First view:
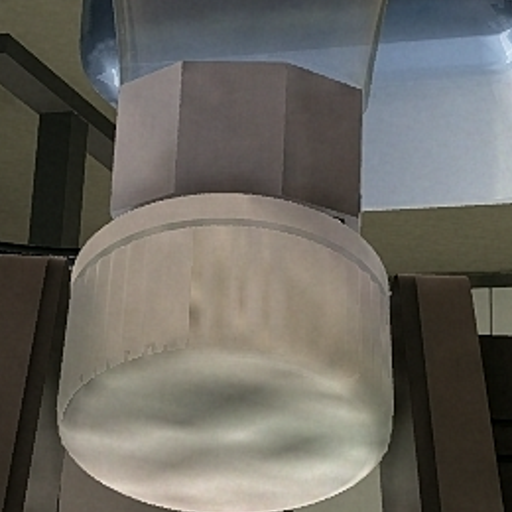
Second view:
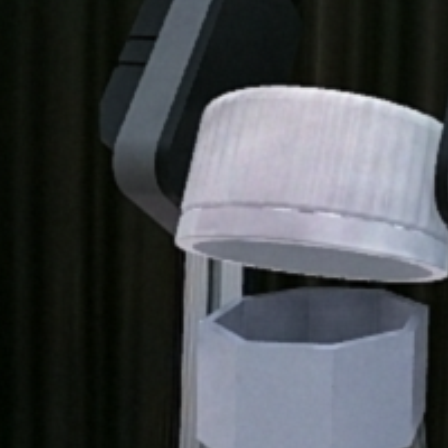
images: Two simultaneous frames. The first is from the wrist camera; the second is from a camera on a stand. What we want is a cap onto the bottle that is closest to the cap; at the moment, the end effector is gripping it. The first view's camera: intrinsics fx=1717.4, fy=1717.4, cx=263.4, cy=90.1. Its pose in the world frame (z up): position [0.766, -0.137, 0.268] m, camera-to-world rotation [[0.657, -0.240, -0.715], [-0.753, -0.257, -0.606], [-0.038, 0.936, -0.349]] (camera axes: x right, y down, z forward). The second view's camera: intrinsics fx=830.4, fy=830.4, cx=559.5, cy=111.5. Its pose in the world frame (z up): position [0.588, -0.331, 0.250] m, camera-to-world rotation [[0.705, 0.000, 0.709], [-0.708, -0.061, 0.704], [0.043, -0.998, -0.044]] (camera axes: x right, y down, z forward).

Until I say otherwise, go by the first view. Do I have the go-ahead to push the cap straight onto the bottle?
Not yet. Tilt the cap's tail end 21 deg away from the viewer, pivoting on its leading end. Then guide it straight on.
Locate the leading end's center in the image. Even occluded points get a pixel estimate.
(229, 289)
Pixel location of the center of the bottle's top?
(238, 230)
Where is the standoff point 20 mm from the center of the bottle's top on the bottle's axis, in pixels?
(229, 431)
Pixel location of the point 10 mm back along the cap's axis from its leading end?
(226, 376)
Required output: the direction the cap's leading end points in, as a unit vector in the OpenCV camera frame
[0.02, -0.75, 0.66]
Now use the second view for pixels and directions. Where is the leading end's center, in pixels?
(316, 262)
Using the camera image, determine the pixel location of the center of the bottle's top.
(319, 313)
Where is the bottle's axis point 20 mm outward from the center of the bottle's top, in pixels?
(324, 146)
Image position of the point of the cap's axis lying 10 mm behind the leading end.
(330, 180)
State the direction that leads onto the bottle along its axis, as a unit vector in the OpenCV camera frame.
[-0.04, 1.00, 0.04]
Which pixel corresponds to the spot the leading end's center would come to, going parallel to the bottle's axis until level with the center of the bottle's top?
(315, 313)
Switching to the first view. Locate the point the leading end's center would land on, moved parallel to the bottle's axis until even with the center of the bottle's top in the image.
(232, 230)
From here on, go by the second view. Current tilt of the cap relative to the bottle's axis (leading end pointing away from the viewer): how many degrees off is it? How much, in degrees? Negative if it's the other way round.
-20
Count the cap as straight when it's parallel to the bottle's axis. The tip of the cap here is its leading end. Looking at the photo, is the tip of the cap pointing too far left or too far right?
It's pointing too far left.
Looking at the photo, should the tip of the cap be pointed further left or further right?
It should be pointed further right.
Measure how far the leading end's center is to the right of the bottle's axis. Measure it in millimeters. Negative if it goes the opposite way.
-0.5
